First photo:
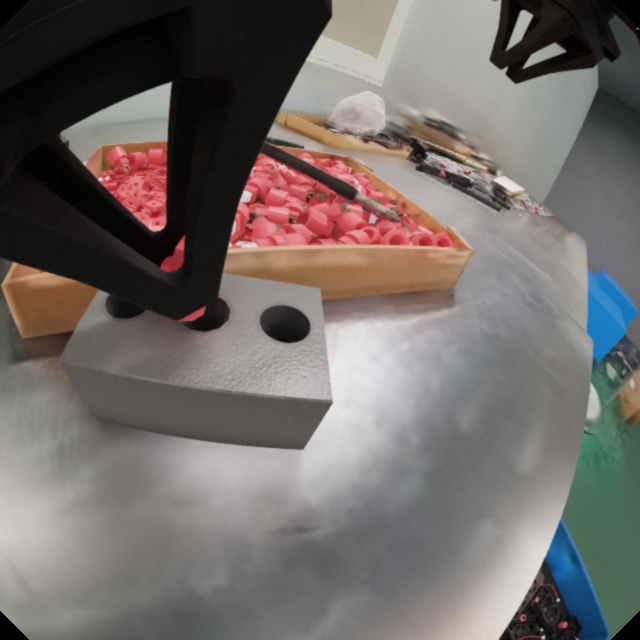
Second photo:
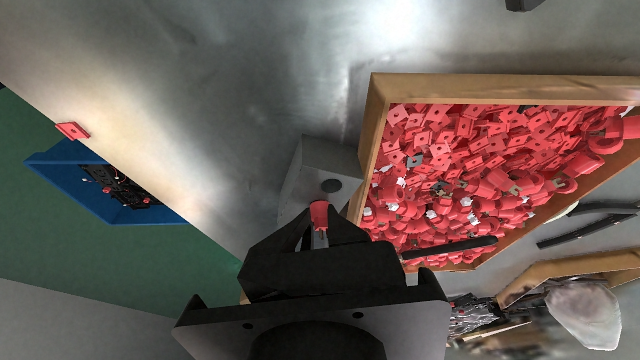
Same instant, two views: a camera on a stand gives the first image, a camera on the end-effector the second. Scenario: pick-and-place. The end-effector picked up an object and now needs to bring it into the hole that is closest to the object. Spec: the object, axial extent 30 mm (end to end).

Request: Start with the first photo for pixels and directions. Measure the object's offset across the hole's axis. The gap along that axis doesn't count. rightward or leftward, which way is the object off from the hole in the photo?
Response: leftward
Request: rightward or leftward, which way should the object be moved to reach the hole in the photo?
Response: rightward
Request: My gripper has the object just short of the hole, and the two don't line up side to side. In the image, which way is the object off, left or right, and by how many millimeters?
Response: Left, 8.1 mm
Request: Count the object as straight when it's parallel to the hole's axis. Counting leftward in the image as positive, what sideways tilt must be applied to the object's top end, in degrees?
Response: 15°
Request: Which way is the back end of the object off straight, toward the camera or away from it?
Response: Away from the camera, by 4°.
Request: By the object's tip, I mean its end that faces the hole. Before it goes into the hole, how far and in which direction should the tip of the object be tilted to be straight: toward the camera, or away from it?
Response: 4° away from the camera
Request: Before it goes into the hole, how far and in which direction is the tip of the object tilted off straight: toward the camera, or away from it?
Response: 4° toward the camera
